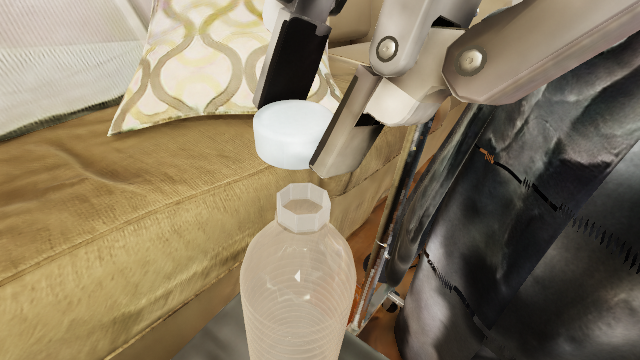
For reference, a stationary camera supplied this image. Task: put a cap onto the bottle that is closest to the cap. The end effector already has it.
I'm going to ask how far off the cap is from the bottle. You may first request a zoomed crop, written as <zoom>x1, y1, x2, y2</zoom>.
<zoom>210, 100, 380, 270</zoom>
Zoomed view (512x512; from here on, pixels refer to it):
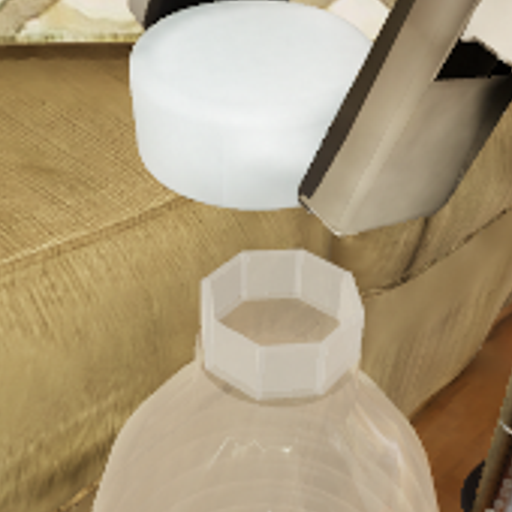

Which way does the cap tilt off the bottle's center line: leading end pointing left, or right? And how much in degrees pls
3° right

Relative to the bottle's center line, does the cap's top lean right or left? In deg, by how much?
3° left

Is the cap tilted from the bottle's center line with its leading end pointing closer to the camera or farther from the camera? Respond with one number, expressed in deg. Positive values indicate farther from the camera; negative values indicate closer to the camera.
3

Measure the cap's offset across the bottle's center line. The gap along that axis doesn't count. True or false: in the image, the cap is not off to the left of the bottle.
False

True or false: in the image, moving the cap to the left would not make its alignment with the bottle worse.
False

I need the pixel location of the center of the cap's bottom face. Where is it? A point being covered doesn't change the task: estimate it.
[258, 140]

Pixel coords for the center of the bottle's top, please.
[282, 296]

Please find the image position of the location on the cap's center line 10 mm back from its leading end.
[256, 70]

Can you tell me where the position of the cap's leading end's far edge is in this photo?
[262, 82]

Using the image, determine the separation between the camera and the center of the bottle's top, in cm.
12.6 cm

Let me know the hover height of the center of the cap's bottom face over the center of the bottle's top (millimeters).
26.0

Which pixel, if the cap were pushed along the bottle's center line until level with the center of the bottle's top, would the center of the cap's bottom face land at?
[251, 295]
